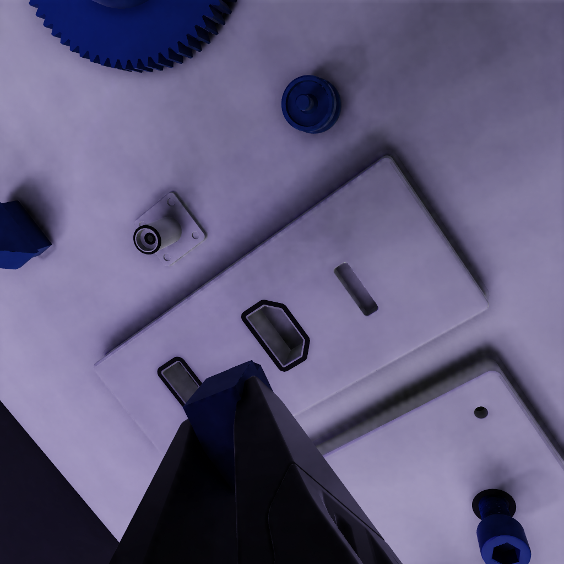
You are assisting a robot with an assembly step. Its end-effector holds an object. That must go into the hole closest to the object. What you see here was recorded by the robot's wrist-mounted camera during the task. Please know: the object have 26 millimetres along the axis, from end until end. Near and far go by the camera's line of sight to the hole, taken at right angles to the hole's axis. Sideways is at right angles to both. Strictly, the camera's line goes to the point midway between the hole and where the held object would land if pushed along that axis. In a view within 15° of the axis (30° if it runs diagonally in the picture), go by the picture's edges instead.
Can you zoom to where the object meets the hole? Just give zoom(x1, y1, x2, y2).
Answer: zoom(140, 230, 380, 470)
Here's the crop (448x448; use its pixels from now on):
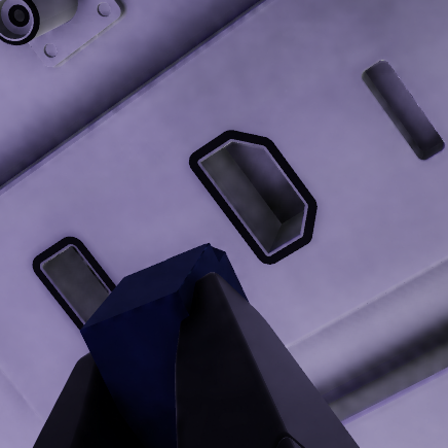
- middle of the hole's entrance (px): [259, 193]
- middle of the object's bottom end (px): [218, 303]
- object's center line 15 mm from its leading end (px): [193, 352]
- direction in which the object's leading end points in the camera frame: [0.15, -0.17, 0.97]
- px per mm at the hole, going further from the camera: 5.7
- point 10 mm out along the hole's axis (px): [245, 218]
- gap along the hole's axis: 27.0 mm
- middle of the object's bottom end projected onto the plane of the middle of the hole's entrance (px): [259, 222]
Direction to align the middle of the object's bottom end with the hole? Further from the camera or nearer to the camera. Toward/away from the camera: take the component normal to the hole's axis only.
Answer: nearer
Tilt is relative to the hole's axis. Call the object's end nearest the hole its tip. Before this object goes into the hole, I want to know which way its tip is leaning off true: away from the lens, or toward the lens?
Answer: Away from the lens
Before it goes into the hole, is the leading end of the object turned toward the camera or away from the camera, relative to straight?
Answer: away
